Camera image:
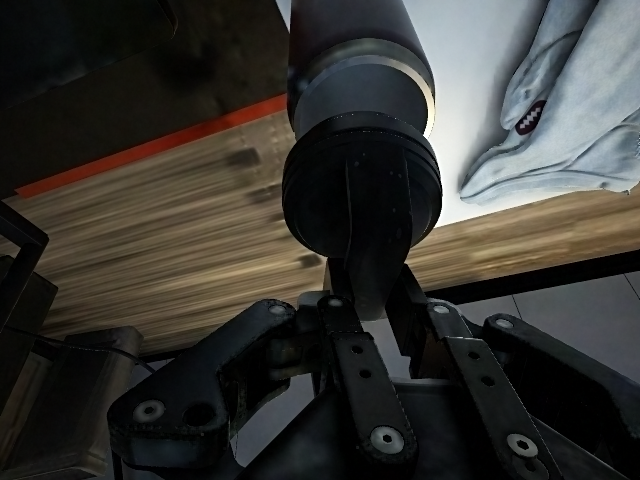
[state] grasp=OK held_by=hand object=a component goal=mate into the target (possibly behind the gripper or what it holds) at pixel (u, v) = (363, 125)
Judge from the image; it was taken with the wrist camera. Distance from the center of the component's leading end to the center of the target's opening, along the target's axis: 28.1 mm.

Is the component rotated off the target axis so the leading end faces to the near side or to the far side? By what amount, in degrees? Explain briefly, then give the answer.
If it were straight, the component would be seen about 40° from end-on
It's seen about 41° from end-on
Its tail end leans 41 - 40 = 1° to the far side, so its leading end points to the near side
So: 1° to the near side
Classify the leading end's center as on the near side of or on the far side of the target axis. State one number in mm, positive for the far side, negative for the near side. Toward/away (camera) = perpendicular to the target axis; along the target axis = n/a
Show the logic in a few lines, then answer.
Leading end at (358, 169), target at (363, 125)
Gap along the axis ≈ 28.1 mm
Pushed straight in, it lands at (354, 137)
Its miss has a component of 9.7 px to the far side
Scale that way ≈ 1.51 px/mm
Offset = 9.7 / 1.51 = 6.4 mm
So: +6.4
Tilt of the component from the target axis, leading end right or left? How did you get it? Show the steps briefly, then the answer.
Leading end at (358, 169)
50 mm back along its center line: (364, 244)
If it were straight, that would be at (368, 242)
The difference has a component of 4.8 px left
At about 2.28 px/mm, that's 4.8 / 2.28 = 2.1 mm
Its tail end leans asin(2.1 / 50) = 2° that way, so its leading end points right
So: right
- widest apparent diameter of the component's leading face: 135 px
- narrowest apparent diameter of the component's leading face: 103 px
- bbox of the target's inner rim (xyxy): [300, 63, 428, 174]
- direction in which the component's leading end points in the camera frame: [0.01, -0.77, 0.64]
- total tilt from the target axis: 2°
